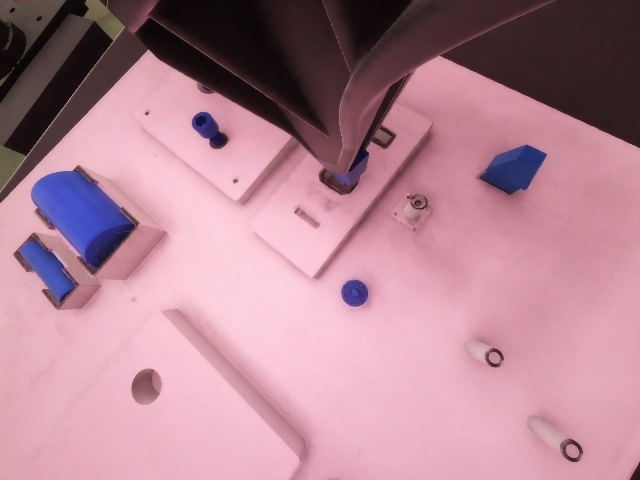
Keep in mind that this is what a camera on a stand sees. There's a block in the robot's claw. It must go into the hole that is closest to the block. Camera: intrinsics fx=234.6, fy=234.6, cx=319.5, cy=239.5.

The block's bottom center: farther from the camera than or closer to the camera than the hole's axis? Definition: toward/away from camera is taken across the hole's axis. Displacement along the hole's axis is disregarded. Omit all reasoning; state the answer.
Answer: Closer
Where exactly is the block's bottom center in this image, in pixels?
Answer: [342, 174]
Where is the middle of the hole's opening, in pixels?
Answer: [337, 179]
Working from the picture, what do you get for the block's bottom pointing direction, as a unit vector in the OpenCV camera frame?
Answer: [0.10, 0.17, 0.98]
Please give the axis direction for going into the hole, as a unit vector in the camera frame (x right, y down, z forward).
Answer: [0.12, 0.21, 0.97]
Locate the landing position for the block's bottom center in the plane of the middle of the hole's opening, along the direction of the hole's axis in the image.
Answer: [343, 181]
